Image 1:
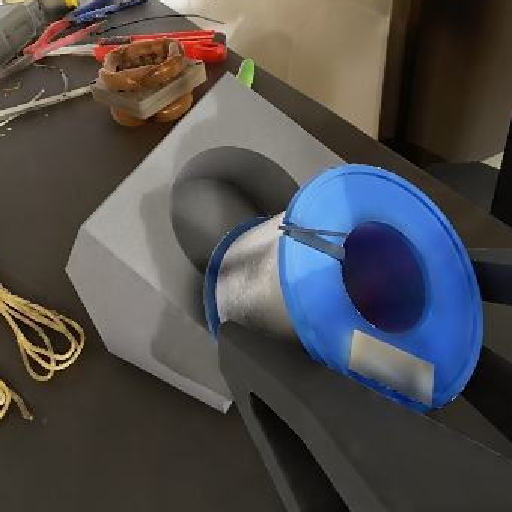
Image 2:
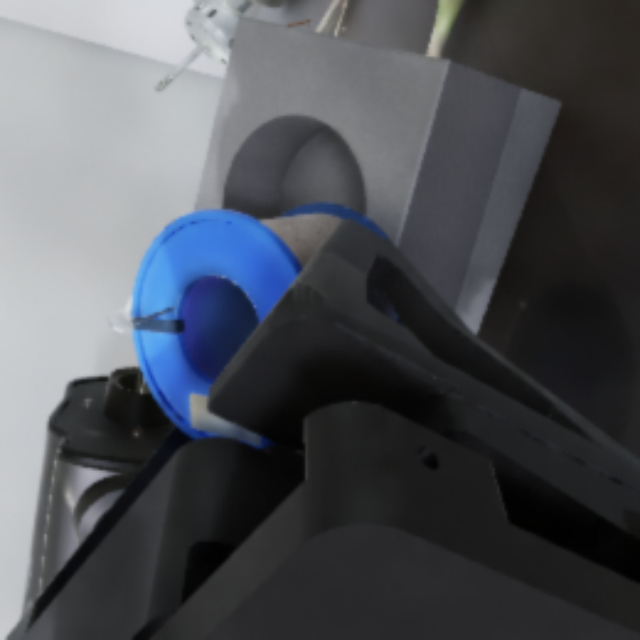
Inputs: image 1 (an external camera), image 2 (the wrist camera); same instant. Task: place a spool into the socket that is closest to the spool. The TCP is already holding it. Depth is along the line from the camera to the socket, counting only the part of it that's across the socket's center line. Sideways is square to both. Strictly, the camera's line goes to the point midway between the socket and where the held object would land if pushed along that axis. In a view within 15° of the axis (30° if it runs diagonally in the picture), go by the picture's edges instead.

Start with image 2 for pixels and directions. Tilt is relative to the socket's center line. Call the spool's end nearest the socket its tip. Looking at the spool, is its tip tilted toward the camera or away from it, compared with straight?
away
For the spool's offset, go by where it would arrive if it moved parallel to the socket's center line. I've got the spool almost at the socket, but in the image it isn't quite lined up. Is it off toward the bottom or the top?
bottom
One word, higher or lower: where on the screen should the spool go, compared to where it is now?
higher
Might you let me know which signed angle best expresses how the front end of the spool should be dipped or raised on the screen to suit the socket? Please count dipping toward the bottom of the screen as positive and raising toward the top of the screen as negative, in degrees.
+5°
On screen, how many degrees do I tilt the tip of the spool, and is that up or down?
5°, down
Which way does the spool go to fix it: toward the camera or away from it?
Away from the camera, 13.1 mm.
